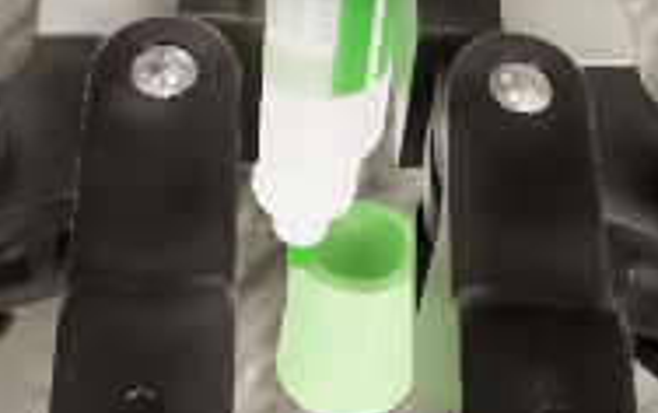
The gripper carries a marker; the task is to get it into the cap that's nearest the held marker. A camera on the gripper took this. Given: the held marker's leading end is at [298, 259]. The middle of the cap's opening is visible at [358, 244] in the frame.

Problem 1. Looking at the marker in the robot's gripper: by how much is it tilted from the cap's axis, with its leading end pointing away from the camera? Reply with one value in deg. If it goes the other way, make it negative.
5

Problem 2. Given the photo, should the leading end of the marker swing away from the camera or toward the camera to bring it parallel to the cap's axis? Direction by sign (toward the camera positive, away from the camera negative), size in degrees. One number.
5

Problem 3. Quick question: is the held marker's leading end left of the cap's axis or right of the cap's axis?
Left

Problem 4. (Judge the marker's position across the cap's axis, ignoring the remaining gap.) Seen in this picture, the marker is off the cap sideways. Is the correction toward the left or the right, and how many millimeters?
Toward the right, 7.4 mm

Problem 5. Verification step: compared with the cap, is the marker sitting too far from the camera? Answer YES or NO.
NO
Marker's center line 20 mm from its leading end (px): [309, 144]
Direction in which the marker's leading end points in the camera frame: [-0.10, 0.80, 0.59]
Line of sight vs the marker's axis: 41°
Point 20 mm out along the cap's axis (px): [371, 121]
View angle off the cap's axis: 47°
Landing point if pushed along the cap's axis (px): [297, 268]
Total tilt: 5°
